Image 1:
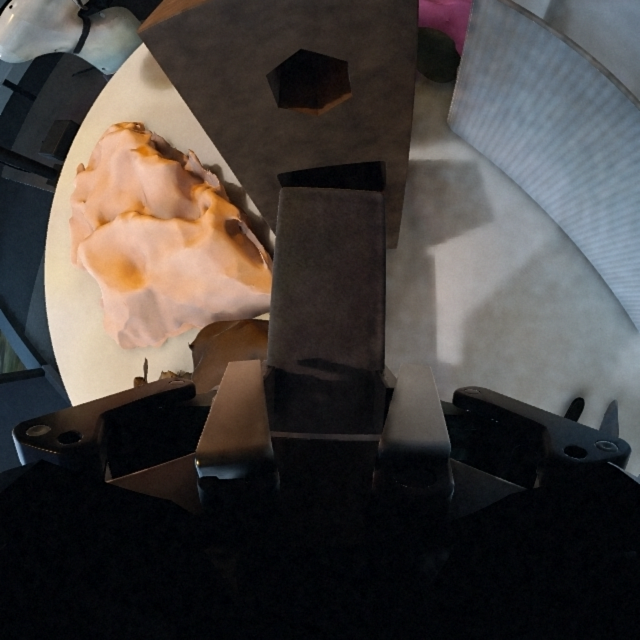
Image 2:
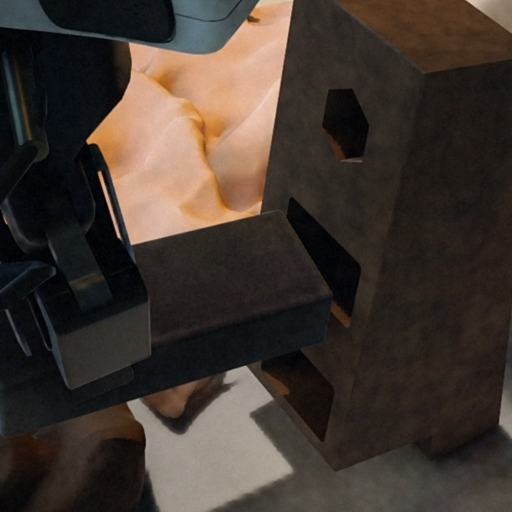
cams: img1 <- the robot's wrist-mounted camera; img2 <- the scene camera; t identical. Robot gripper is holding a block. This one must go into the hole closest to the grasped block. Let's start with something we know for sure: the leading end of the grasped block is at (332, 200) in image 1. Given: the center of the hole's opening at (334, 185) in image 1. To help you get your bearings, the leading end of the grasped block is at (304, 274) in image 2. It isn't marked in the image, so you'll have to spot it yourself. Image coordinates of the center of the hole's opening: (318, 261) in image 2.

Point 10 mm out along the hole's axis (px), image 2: (297, 266)
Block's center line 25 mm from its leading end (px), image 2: (245, 290)
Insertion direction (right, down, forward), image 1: [-0.04, -0.98, 0.21]
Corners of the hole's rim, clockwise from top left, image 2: (290, 194), (362, 266), (348, 329), (279, 256)
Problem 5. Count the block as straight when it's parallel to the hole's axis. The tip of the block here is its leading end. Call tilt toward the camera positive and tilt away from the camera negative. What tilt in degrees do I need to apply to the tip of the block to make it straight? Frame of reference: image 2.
-8.2°
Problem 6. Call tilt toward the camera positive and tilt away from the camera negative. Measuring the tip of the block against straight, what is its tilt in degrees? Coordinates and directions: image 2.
+8.2°
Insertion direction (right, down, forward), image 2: [0.78, -0.22, 0.59]
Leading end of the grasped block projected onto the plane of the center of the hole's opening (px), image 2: (312, 272)
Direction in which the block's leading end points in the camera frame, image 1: [0.05, -0.99, 0.09]
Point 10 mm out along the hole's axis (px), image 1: (335, 201)
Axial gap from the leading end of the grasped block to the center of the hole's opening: 4.0 mm
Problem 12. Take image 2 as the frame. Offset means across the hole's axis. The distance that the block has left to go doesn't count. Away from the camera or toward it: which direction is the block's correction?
Toward the camera.
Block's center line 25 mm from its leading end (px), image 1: (330, 246)
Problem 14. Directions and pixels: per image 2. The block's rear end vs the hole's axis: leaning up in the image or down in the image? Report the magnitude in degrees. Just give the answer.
0.3° down
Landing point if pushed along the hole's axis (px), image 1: (331, 193)
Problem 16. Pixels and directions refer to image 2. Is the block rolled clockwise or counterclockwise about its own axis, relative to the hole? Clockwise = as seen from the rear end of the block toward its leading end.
Clockwise
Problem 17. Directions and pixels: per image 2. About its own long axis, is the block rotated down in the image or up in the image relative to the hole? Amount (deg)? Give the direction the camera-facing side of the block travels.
9.1° down
